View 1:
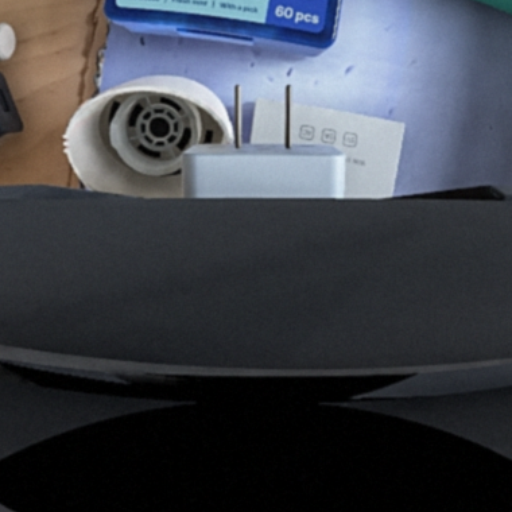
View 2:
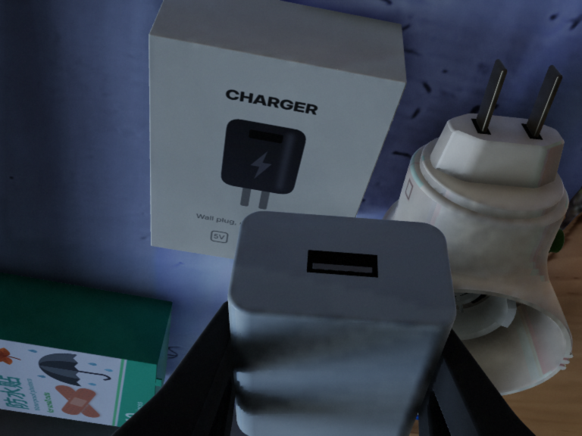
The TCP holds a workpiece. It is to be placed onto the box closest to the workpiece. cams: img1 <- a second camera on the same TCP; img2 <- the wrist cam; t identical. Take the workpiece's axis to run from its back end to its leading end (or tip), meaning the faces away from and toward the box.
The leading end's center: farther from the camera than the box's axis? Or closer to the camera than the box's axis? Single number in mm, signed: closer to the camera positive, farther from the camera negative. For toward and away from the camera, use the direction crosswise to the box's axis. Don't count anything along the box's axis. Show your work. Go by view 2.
View 2: leading end at [333, 290], box at [258, 177]
View 1: leading end at [262, 224], box at [316, 207]
Let g be the gap along the axis, d the offset away from view 2's camera, and s the offset to the right in view 2
s ≈ 20.2 mm
In view 2 it looks 22.0 mm out along the axis: 0.71 g + 0.7 d - 0.06 s = 22.0
In view 1 it looks -4.3 mm out along the axis: 0.24 g - 0.79 d - 0.56 s = -4.3
Solving: g = 31.9 mm, d = 0.8 mm
=> -0.8

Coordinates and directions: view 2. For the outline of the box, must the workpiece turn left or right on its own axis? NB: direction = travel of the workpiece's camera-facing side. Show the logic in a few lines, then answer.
Across its leading end, its midline runs from [250, 283] to [416, 296]
Matched to the box, that would run from [251, 276] to [413, 303]
So it's rolled about 8° left
=> right

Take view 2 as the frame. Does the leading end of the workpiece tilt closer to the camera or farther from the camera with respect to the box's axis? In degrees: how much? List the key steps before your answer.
If it were straight, the workpiece would be seen about 55° from end-on
It's seen about 52° from end-on
Its back end leans 55 - 52 = 3° closer to the camera, so its leading end points farther from the camera
=> farther, 3°
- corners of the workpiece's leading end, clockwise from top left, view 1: [198, 143], [327, 144], [320, 298], [203, 297]
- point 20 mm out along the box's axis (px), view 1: [324, 219]
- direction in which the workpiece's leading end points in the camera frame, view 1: [0.03, -0.27, 0.96]
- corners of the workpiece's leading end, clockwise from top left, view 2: [248, 207], [438, 221], [399, 354], [252, 342]
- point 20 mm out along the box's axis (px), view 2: [249, 237]
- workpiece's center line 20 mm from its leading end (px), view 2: [330, 370]
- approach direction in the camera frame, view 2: [0.07, -0.75, 0.66]
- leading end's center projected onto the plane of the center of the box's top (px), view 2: [336, 186]
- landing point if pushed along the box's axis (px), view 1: [262, 203]
